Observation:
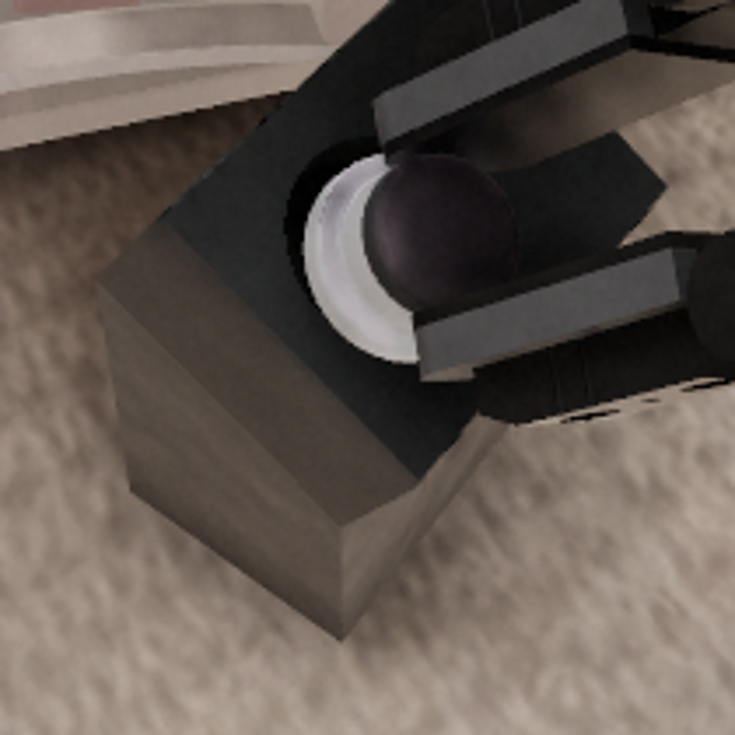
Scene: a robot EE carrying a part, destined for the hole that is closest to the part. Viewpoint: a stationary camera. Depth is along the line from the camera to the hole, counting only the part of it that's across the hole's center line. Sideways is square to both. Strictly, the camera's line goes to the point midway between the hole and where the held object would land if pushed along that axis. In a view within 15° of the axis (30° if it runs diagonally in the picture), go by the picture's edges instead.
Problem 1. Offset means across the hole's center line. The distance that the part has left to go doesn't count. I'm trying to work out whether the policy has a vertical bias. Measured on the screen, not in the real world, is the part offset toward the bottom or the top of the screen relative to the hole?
Bottom
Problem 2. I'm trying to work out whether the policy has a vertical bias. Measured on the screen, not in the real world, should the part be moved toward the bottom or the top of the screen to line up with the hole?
Top
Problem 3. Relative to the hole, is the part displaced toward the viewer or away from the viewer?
Toward the viewer
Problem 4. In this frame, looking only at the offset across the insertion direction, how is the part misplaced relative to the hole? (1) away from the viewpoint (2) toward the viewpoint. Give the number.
2
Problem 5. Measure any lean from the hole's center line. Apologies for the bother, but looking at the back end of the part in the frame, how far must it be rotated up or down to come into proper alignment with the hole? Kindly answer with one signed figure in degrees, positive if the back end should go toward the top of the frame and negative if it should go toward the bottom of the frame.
+4°
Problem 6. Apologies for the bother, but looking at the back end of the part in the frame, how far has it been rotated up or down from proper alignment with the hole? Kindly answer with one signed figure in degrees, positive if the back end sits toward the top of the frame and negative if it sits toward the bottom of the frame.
-4°
